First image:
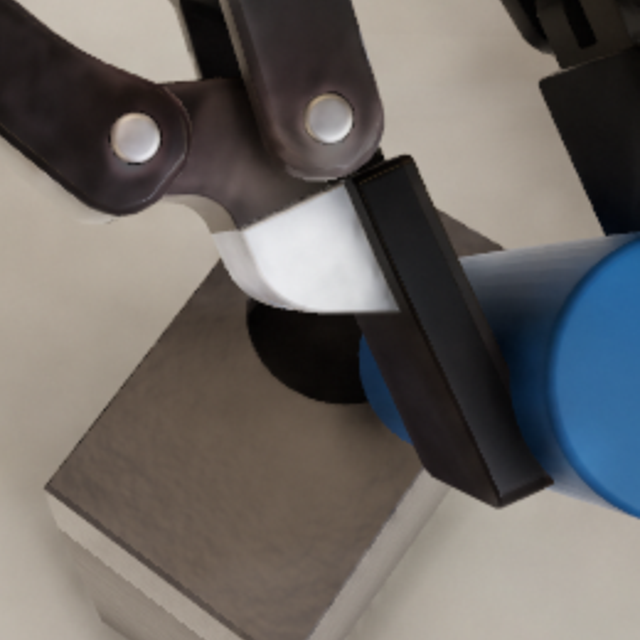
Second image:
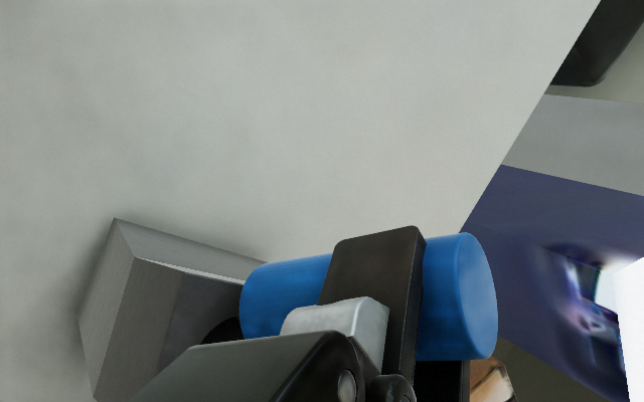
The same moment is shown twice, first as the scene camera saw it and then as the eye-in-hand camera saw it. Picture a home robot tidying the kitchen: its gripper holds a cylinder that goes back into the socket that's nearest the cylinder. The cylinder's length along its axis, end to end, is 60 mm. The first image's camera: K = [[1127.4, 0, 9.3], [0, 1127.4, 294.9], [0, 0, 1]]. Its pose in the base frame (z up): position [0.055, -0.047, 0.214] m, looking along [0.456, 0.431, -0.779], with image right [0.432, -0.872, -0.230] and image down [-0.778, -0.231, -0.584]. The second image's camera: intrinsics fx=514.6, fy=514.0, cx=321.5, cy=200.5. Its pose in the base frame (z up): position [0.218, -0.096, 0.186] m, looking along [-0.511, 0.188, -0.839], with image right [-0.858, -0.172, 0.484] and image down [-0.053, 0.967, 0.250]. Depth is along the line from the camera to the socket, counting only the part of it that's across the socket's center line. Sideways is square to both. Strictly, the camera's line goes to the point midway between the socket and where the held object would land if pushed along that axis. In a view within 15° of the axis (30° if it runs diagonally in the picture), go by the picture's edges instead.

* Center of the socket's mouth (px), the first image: [341, 313]
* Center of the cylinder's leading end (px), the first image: [454, 357]
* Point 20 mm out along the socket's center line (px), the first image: [363, 265]
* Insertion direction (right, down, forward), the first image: [0.11, 0.37, 0.92]
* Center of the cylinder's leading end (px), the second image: [272, 312]
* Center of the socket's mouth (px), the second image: [238, 365]
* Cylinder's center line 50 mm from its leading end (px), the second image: [436, 297]
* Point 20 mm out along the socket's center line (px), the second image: [278, 385]
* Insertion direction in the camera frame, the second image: [-0.66, -0.03, 0.75]
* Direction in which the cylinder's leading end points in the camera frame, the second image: [-0.84, 0.18, 0.52]
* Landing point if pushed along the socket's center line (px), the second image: [253, 306]
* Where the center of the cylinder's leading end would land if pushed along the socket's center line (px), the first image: [438, 376]
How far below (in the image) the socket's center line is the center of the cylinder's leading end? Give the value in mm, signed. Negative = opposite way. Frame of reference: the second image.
-17.2
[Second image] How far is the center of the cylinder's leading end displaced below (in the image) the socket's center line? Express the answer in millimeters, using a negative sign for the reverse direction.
-17.2
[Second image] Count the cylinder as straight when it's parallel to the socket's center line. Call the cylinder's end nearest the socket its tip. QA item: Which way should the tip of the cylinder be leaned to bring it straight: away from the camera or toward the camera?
The tip should be leaned 9.2° away from the camera.
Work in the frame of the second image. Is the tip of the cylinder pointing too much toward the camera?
Yes
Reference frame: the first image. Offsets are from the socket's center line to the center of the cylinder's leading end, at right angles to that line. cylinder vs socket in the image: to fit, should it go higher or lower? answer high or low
high
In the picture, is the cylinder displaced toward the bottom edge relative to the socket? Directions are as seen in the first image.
Yes
